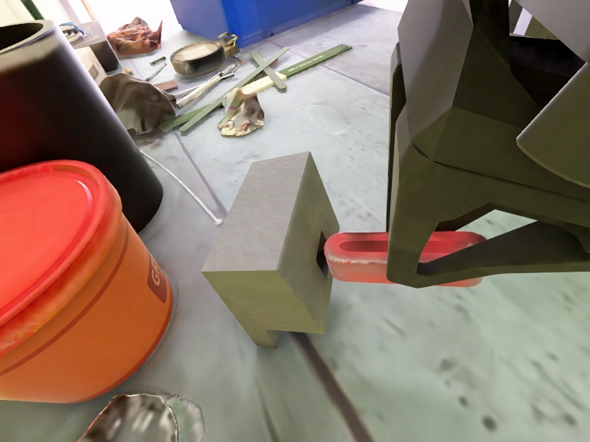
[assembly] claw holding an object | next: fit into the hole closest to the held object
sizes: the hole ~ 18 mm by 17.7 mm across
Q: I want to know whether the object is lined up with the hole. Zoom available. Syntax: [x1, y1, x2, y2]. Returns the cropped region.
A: [270, 160, 480, 370]
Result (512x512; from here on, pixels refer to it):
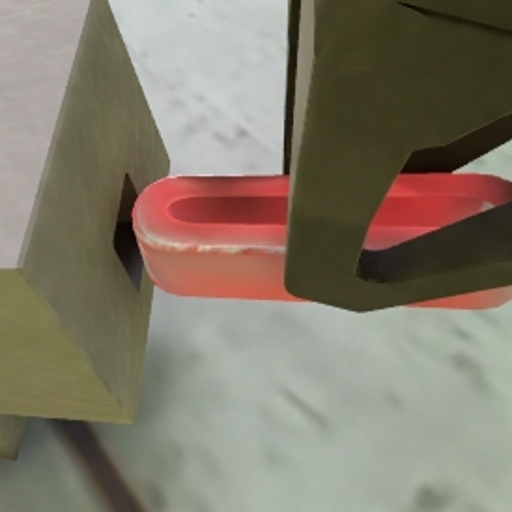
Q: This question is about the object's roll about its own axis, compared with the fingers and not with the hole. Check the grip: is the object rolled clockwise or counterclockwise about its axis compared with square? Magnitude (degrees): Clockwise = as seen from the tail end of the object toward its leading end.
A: counterclockwise, 1.1°
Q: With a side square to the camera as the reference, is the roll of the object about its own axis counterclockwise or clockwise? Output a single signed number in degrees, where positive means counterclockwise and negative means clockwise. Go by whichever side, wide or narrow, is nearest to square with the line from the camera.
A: -32.6
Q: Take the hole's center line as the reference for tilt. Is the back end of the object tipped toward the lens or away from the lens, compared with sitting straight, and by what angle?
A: Away from the lens, 6.2°
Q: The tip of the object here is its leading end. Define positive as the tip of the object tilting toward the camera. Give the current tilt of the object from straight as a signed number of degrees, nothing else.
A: 6.2
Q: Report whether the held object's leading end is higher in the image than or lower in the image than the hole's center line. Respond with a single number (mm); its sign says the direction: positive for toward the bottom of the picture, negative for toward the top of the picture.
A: 0
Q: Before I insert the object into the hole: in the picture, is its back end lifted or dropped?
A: Dropped
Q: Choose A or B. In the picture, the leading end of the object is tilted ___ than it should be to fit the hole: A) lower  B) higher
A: B
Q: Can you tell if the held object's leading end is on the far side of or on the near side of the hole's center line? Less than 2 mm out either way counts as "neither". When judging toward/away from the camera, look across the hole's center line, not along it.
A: near side
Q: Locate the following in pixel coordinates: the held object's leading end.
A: (139, 234)
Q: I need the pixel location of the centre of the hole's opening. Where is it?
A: (132, 232)
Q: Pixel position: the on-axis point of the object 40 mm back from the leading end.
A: (363, 238)
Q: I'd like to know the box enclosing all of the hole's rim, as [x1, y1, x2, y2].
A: [112, 169, 149, 294]
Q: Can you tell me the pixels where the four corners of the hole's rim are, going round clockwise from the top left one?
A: (126, 169), (149, 220), (139, 294), (112, 245)
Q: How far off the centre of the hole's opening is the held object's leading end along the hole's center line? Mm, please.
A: 3 mm
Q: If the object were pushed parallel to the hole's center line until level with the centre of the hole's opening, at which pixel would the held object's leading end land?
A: (125, 234)
